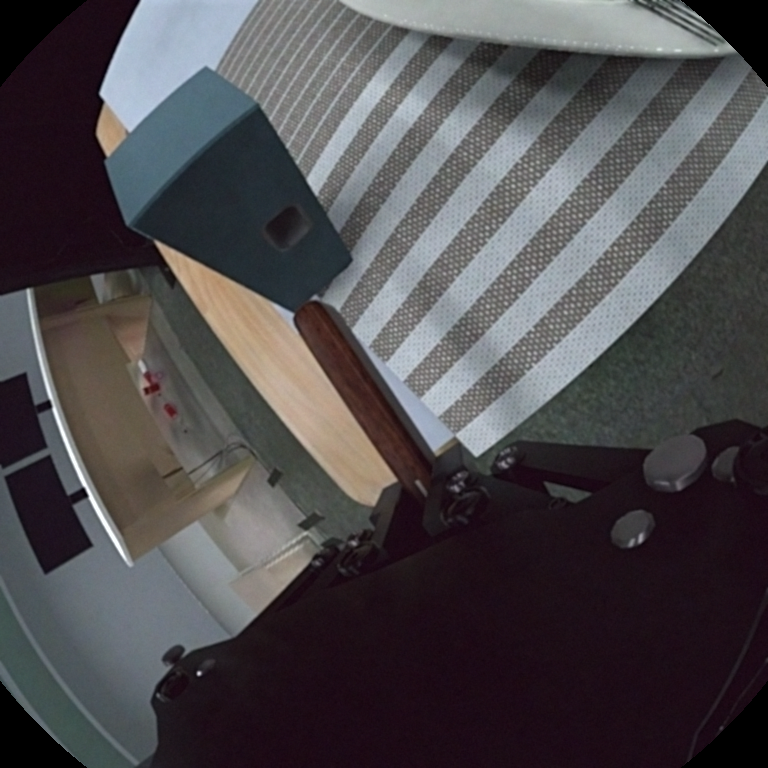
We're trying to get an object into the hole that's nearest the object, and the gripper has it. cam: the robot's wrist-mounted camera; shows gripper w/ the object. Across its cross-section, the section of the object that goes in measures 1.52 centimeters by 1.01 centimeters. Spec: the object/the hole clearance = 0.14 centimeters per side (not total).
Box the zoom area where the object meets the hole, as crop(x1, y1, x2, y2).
crop(120, 150, 510, 540)
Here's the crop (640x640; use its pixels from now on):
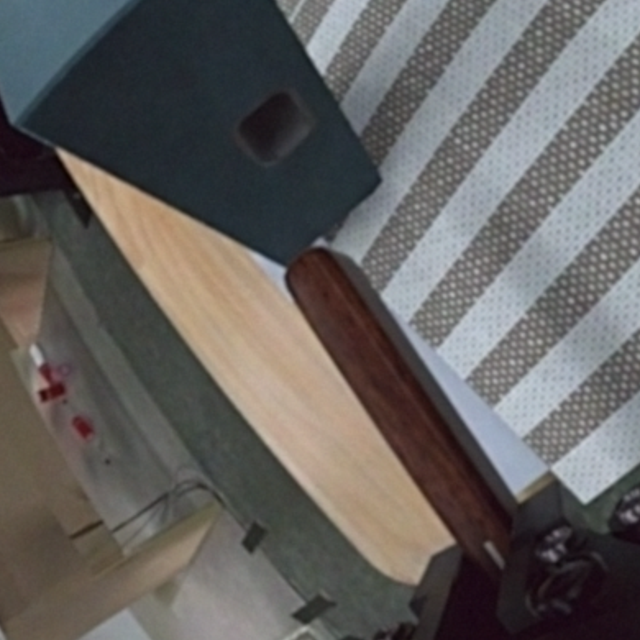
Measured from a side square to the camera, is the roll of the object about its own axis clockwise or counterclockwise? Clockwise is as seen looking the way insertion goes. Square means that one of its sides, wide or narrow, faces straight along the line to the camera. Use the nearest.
Counterclockwise
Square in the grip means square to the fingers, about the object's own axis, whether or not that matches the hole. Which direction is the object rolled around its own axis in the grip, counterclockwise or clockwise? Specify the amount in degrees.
Counterclockwise, 1°
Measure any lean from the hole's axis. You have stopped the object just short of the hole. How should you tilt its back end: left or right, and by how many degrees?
Right, 4°
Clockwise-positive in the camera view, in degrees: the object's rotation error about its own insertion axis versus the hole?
-9°
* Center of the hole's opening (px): (275, 129)
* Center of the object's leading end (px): (311, 258)
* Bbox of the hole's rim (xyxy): [236, 91, 311, 162]
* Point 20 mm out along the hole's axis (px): (334, 198)
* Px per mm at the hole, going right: 5.3
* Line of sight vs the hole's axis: 54°
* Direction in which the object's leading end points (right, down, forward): [-0.56, -0.82, 0.08]
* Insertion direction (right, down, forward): [-0.62, -0.78, 0.08]
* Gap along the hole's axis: 0.027 m
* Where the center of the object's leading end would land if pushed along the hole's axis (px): (234, 159)
